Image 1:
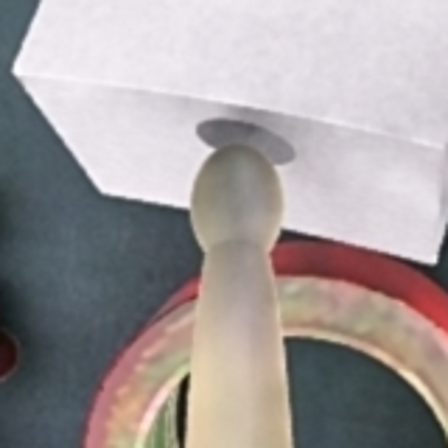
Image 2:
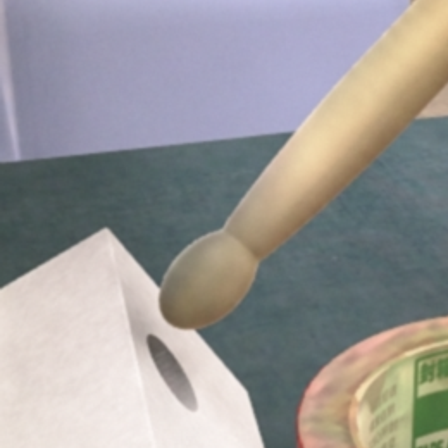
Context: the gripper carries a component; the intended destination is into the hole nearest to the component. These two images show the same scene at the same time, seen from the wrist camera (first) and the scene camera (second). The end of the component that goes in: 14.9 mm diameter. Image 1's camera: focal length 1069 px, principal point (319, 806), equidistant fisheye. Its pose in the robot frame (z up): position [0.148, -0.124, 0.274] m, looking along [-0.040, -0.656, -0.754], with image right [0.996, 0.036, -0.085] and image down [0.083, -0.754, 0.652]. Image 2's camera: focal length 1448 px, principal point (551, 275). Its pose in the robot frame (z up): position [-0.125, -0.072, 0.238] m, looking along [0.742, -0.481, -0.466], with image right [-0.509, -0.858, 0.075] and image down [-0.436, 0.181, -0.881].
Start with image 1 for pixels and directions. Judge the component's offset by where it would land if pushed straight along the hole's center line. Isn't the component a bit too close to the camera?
Yes
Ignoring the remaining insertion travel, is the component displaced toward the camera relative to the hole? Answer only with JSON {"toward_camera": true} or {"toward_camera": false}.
{"toward_camera": true}
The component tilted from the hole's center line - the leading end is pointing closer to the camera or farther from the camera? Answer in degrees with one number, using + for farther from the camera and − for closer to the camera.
13
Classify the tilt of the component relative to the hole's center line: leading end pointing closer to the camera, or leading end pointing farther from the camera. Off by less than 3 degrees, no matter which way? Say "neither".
farther
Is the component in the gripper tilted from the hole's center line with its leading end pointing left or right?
left
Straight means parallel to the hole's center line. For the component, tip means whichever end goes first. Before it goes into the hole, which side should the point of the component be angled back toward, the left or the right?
It should be angled back toward the right.
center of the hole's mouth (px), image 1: (245, 142)
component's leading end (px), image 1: (237, 147)
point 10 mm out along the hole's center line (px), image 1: (228, 191)
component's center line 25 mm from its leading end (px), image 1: (237, 276)
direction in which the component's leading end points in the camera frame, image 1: [-0.02, -1.00, -0.03]
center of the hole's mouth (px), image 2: (172, 373)
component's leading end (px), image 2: (167, 323)
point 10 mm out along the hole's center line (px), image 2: (216, 347)
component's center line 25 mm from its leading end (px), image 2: (255, 229)
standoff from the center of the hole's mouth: 5.4 mm
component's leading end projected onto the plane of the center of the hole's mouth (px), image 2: (143, 337)
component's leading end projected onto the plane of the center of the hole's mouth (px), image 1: (247, 120)
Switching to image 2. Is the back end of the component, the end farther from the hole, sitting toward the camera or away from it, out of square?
Away from it
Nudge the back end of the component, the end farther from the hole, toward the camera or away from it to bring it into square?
Toward the camera
